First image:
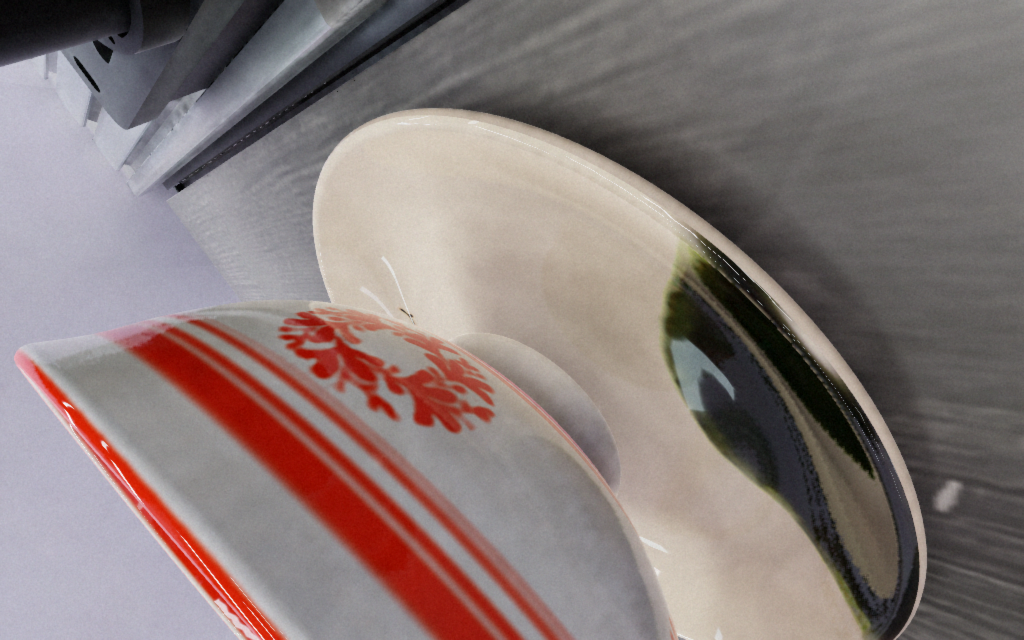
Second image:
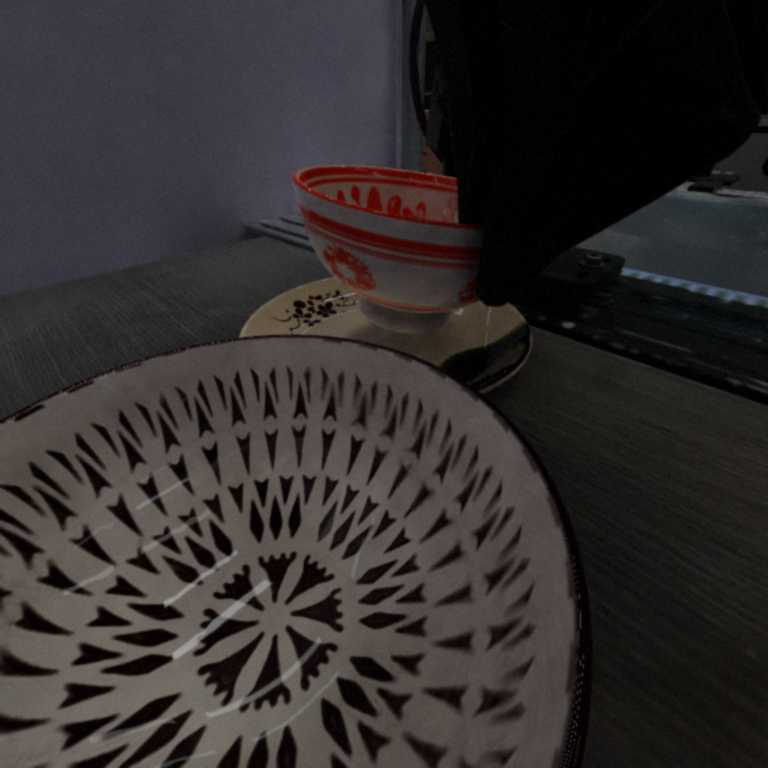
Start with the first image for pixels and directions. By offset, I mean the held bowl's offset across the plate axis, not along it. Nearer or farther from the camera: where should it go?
farther
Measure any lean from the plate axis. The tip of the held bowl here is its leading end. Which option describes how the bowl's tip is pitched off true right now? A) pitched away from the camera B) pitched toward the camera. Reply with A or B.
A
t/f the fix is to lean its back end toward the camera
false
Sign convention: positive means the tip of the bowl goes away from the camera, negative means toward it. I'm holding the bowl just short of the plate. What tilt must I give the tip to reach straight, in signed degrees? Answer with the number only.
-8
